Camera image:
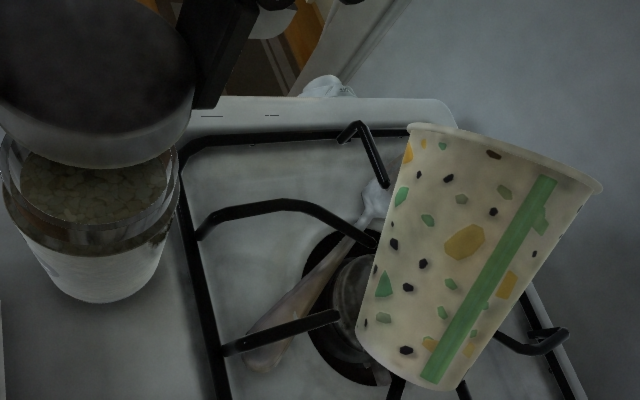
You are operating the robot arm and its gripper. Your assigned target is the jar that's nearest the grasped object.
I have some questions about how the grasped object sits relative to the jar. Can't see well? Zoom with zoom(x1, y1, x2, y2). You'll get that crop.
zoom(0, 0, 340, 340)
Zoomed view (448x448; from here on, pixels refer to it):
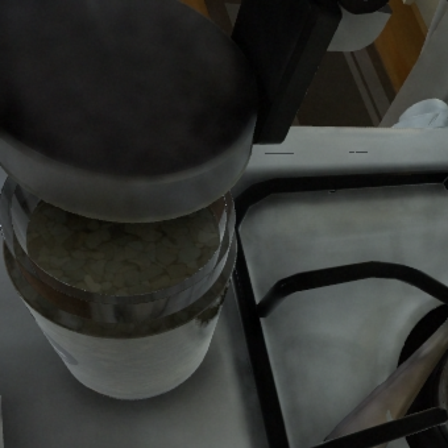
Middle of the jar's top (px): (128, 208)
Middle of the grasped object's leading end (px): (131, 121)
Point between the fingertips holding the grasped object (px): (123, 119)
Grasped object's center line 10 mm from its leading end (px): (127, 86)
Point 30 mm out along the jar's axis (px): (118, 105)
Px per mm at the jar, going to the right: 6.1
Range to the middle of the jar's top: 11.0 cm
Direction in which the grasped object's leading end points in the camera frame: [-0.42, 0.40, 0.81]
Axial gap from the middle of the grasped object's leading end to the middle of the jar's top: 4 mm
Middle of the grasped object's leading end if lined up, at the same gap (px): (127, 198)
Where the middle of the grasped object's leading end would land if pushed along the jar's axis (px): (131, 133)
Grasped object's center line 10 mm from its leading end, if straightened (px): (128, 86)
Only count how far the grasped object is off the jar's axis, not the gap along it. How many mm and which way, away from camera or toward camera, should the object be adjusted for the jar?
17 mm toward the camera.
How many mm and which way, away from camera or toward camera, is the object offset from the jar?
17 mm away from the camera.
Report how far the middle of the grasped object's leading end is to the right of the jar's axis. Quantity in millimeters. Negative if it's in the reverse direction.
2
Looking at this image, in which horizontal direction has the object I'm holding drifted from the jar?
To the right.
